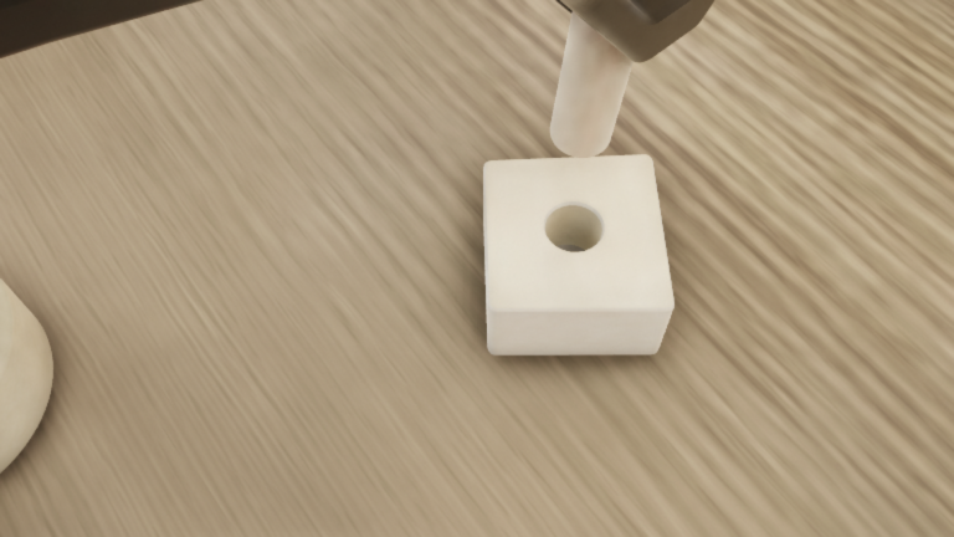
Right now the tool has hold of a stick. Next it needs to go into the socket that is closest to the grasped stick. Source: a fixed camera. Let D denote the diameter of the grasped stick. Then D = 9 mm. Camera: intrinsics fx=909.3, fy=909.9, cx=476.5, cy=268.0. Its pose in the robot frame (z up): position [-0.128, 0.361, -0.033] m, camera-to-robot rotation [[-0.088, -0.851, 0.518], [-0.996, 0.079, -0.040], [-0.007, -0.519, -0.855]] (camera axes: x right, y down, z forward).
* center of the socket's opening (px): [574, 225]
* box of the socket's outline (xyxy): [544, 201, 603, 249]
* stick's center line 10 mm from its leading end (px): [590, 89]
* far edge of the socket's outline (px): [577, 201]
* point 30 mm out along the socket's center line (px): [593, 99]
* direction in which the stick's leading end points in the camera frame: [-0.05, 0.48, 0.88]
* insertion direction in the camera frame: [0.01, 0.52, 0.85]
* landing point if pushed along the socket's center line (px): [570, 206]
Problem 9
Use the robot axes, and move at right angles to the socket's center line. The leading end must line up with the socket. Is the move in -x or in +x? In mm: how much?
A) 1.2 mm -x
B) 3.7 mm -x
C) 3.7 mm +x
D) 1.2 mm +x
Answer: B
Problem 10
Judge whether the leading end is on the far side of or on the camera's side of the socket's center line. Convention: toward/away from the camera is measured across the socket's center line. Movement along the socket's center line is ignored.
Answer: far side
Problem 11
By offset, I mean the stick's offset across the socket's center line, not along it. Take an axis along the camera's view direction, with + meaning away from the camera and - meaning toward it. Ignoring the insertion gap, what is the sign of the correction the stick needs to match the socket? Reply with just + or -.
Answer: -
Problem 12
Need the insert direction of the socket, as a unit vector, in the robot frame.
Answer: [0.00, 0.00, -1.00]
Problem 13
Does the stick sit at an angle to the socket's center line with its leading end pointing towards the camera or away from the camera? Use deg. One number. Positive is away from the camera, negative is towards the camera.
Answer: +2
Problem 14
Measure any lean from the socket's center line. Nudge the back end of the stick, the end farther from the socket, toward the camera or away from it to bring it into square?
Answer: Away from it
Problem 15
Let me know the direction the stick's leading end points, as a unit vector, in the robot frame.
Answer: [0.05, 0.05, -1.00]
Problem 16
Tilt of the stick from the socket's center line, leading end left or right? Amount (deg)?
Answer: 4 deg left
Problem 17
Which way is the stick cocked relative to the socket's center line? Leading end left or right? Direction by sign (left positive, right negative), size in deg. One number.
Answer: +4
